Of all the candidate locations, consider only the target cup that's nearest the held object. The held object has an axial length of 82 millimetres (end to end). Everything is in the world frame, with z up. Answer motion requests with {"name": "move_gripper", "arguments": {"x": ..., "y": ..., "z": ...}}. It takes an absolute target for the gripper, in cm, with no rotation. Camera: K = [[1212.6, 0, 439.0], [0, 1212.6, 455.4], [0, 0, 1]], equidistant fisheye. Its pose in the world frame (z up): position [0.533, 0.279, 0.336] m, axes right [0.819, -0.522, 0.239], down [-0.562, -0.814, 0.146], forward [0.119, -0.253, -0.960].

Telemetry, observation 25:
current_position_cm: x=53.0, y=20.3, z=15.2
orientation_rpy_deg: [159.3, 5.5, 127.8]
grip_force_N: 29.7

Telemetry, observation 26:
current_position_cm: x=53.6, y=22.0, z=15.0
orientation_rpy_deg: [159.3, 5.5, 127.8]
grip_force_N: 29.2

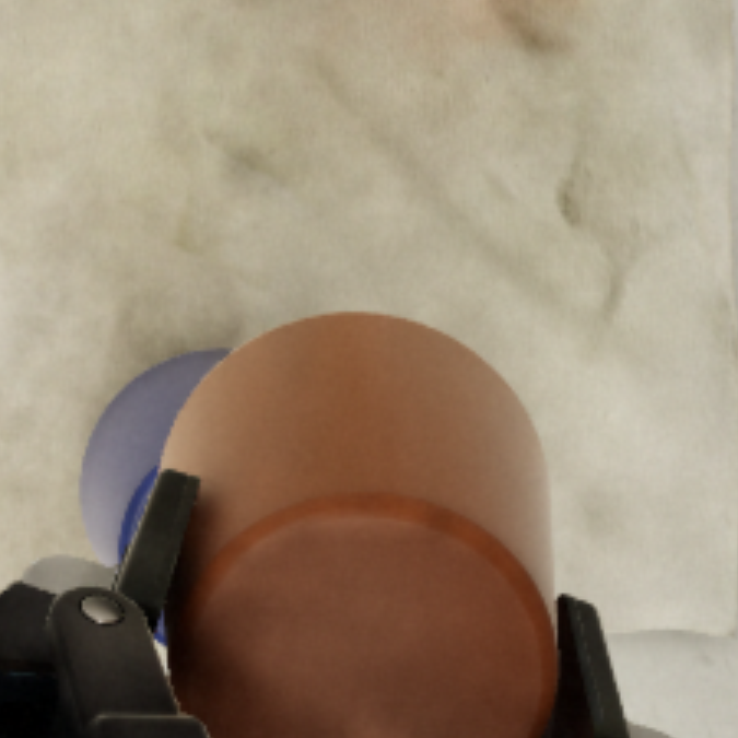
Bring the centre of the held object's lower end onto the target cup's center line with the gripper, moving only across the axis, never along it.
{"name": "move_gripper", "arguments": {"x": 51.2, "y": 22.0, "z": 15.0}}

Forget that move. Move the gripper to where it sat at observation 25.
{"name": "move_gripper", "arguments": {"x": 53.0, "y": 20.3, "z": 15.2}}
